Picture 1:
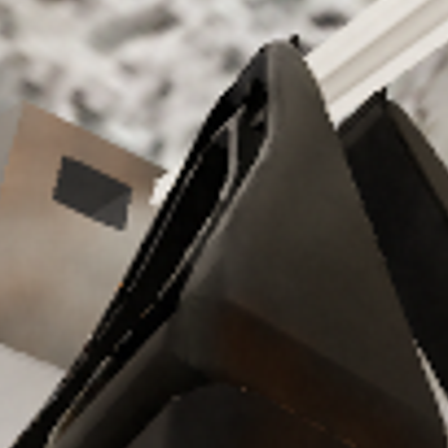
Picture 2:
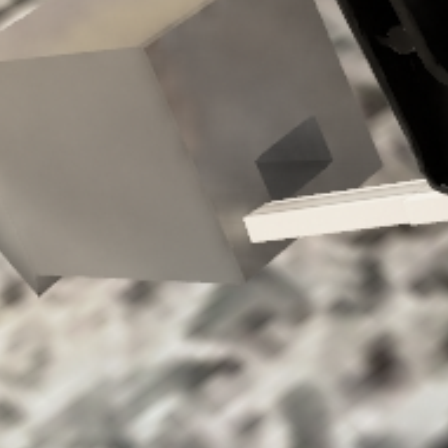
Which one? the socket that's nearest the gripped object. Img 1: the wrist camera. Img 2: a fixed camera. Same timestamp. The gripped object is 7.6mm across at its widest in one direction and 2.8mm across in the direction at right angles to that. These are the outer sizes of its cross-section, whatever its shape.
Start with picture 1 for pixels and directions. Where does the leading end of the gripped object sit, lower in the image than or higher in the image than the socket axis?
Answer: lower
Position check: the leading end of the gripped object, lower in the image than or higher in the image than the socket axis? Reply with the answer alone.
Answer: lower
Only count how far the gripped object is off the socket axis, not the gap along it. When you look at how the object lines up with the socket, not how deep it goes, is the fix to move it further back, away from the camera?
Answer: No
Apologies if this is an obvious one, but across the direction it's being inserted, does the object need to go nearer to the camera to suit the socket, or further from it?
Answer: nearer
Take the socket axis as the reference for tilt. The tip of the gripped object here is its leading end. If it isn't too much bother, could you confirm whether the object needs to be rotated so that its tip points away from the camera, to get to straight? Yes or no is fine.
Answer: No
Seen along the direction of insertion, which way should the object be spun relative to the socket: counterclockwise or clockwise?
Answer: It should be spun counterclockwise.
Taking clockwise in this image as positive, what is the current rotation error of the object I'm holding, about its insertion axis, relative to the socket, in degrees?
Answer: +7.7°
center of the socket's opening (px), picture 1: [93, 193]
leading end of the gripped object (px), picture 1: [168, 202]
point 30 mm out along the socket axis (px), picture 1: [230, 104]
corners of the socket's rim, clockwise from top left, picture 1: [62, 153], [132, 186], [124, 233], [51, 200]
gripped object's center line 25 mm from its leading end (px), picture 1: [263, 131]
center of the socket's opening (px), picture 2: [294, 160]
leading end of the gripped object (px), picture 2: [258, 222]
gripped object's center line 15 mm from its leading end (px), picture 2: [359, 208]
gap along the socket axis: 2 mm
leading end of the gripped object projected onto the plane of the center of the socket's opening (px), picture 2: [246, 222]
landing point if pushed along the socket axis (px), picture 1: [159, 207]
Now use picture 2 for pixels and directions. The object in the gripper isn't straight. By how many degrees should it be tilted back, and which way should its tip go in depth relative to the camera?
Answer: 4.6°, tip away from the camera
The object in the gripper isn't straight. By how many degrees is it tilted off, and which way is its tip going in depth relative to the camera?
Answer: 4.6°, tip toward the camera
